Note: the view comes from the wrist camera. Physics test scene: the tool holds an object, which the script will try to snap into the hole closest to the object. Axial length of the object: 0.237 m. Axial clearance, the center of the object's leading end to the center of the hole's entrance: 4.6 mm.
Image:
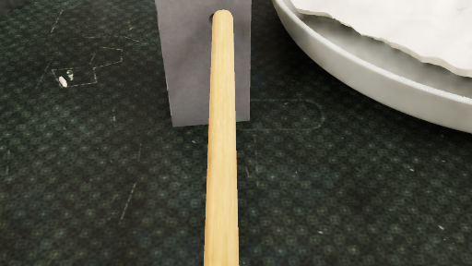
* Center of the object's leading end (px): [222, 16]
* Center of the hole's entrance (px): [219, 21]
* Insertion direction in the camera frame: [-0.11, -0.70, 0.71]
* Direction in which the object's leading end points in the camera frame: [-0.01, -0.77, 0.64]
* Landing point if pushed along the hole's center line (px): [221, 7]
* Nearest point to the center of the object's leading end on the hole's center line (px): [221, 30]
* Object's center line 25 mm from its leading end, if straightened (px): [232, 74]

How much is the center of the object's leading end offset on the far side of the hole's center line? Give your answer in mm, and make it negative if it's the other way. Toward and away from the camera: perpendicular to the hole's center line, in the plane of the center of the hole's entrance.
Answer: -4

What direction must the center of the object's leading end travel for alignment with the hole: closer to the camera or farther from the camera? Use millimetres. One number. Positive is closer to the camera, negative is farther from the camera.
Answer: -4

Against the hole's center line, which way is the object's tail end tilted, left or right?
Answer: Left

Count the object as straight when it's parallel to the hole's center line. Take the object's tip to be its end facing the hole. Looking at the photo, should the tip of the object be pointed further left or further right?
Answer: It should be pointed further left.

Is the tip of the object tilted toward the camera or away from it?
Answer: toward

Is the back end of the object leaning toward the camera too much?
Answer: No

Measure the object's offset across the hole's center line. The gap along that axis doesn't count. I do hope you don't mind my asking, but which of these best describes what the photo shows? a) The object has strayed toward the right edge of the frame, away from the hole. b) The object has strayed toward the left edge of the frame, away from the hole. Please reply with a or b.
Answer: a

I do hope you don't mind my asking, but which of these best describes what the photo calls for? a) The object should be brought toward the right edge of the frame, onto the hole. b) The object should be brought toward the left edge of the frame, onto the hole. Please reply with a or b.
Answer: b
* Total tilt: 8°
